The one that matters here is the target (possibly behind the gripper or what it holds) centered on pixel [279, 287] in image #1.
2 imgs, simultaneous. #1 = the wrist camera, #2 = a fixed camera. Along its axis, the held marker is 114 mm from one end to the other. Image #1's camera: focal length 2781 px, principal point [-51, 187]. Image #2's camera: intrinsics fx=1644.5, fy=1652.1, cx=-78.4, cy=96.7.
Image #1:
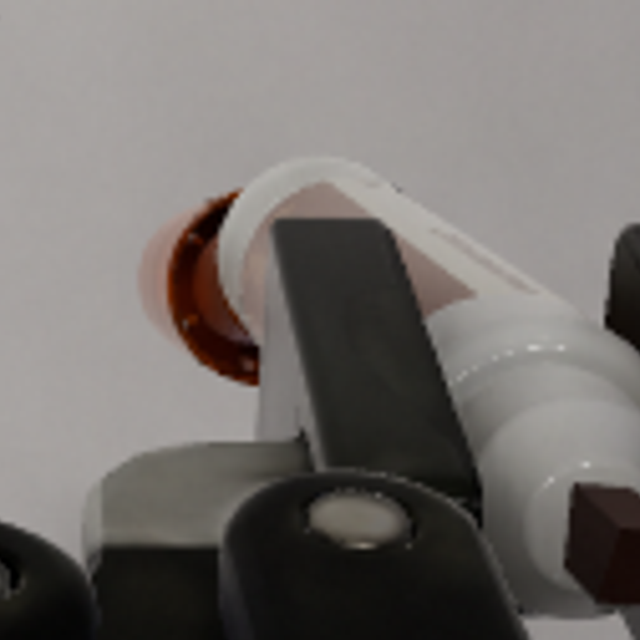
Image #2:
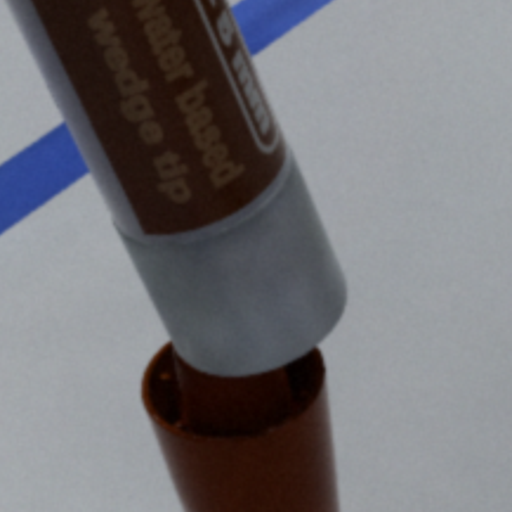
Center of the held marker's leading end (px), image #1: [316, 254]
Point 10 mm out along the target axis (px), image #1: [307, 290]
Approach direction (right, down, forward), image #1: [-0.12, 0.01, 0.99]
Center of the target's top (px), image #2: [221, 335]
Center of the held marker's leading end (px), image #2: [259, 312]
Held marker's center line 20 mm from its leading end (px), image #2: [185, 150]
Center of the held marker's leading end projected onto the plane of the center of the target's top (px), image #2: [263, 329]
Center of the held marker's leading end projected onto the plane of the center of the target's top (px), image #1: [310, 254]
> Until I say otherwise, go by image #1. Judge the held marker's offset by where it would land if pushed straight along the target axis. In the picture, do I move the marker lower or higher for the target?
Move it lower in the picture.
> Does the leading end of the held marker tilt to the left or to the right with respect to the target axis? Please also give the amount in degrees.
6 degrees right
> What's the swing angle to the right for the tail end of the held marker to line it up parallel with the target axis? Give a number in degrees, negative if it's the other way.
+6
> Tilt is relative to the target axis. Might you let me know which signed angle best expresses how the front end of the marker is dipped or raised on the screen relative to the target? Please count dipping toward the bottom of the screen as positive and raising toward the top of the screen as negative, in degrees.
-7°
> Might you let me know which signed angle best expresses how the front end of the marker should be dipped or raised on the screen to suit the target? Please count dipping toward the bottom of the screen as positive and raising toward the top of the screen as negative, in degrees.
+7°
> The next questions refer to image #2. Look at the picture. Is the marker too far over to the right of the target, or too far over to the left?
right
